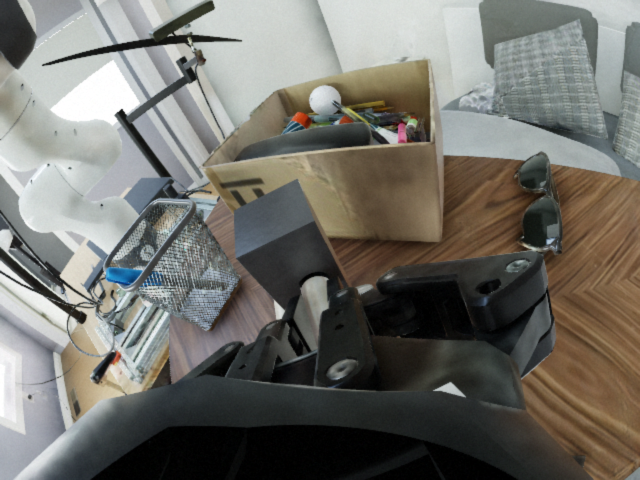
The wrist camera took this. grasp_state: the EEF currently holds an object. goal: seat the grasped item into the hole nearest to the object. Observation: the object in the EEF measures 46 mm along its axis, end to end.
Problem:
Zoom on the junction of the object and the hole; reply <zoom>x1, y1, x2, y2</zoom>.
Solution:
<zoom>270, 240, 370, 340</zoom>
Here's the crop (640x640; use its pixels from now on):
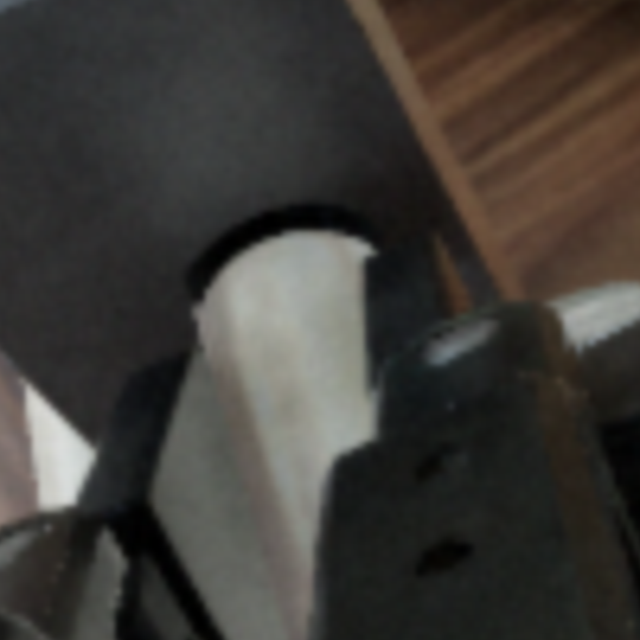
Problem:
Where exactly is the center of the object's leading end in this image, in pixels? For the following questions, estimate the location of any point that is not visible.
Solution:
(289, 294)
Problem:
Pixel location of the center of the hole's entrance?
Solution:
(284, 273)
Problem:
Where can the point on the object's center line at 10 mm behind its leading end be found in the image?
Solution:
(317, 376)
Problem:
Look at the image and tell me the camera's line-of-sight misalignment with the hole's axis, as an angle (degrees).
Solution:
52
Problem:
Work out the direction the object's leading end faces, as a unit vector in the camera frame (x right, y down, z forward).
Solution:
[-0.25, -0.58, 0.77]
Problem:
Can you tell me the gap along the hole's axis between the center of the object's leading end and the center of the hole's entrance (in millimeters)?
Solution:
3
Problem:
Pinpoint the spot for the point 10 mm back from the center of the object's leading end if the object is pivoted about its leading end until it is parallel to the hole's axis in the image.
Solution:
(318, 382)
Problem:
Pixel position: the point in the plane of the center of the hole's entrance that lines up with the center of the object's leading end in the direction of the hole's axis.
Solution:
(281, 268)
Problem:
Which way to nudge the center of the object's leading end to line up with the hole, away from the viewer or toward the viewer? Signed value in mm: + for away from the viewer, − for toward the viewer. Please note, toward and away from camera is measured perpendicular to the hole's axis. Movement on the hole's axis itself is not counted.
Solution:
1
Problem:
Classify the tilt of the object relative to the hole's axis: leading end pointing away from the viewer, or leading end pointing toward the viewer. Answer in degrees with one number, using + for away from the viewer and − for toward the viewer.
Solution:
5
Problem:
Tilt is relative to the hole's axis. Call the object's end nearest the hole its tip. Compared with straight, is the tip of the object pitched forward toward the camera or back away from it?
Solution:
The tip is pitched back away from the camera.
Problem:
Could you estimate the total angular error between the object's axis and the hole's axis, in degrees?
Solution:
5
